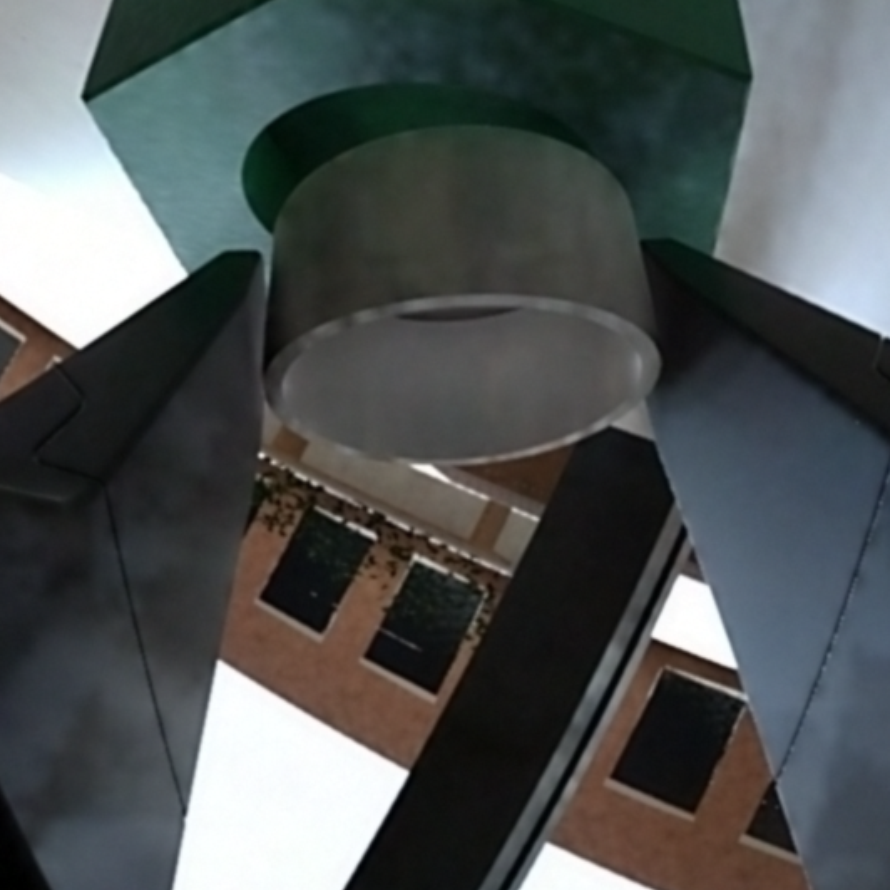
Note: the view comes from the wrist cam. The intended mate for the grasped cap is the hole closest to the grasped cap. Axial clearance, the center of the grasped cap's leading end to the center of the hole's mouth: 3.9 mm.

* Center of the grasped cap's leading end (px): (453, 228)
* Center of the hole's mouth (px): (423, 201)
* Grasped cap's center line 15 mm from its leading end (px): (460, 354)
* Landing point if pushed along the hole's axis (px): (455, 197)
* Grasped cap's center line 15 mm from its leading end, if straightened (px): (447, 357)
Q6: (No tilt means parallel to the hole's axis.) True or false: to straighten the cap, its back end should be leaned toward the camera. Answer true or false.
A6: false
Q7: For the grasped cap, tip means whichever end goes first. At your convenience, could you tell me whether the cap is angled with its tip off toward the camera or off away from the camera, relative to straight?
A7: Away
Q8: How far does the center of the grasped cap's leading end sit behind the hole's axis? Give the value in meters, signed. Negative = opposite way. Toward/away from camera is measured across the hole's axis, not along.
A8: -0.0011
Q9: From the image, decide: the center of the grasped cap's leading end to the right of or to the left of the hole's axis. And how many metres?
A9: Right, 0.0034 m
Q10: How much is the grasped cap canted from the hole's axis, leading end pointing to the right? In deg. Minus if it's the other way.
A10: -5
